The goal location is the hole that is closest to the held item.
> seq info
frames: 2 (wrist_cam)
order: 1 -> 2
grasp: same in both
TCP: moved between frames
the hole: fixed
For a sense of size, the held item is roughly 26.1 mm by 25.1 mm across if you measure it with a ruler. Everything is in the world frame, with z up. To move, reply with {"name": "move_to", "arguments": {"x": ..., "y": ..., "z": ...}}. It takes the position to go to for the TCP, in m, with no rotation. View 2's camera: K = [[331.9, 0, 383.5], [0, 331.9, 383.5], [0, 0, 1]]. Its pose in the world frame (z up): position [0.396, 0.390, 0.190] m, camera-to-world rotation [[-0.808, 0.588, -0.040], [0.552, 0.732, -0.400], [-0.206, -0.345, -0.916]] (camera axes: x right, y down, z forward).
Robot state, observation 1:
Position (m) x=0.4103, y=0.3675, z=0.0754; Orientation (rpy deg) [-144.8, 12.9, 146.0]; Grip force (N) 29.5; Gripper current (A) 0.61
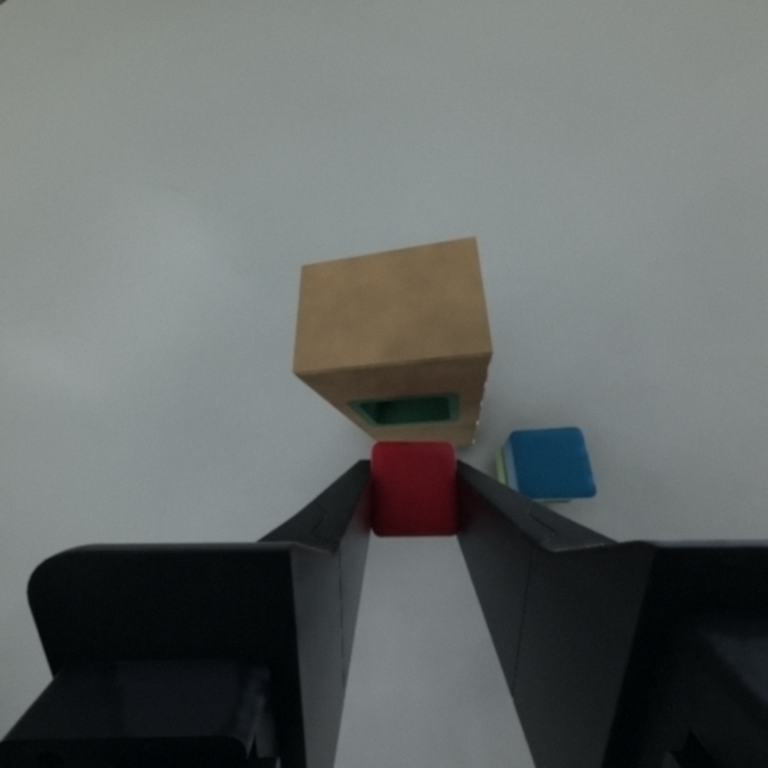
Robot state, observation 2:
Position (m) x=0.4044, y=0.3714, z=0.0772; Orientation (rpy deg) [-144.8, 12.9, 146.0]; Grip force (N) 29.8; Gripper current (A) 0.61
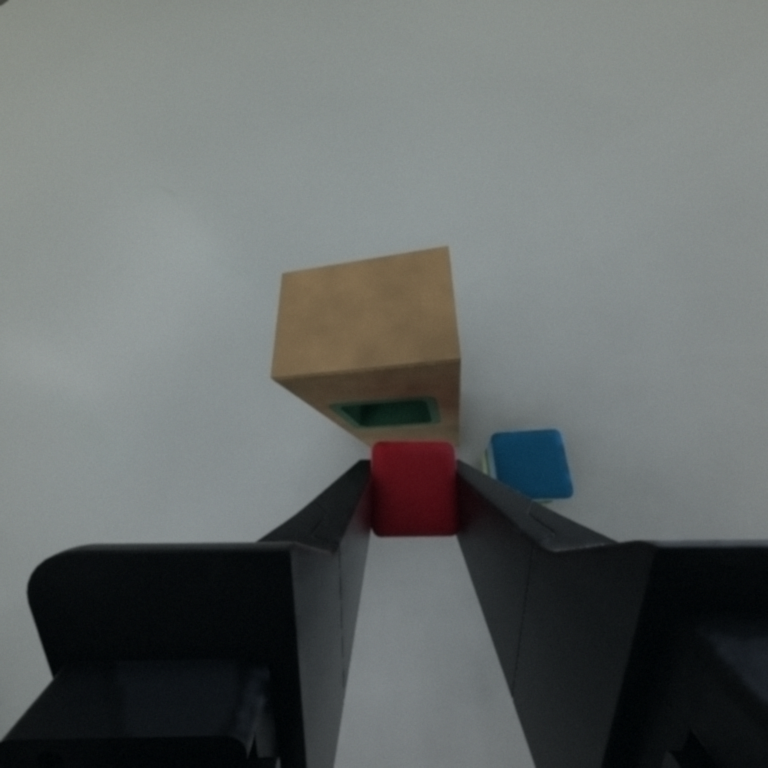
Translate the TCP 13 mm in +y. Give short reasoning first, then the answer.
Now at x=0.4044, y=0.3714, z=0.0772
Move by x=0.0000, y=0.0130, z=0.0000
x: 0.4044 + 0.0000 = 0.4044
y: 0.3714 + 0.0130 = 0.3844
z: 0.0772 + 0.0000 = 0.0772
Answer: {"name": "move_to", "arguments": {"x": 0.4044, "y": 0.3844, "z": 0.0772}}
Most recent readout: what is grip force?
29.8 N
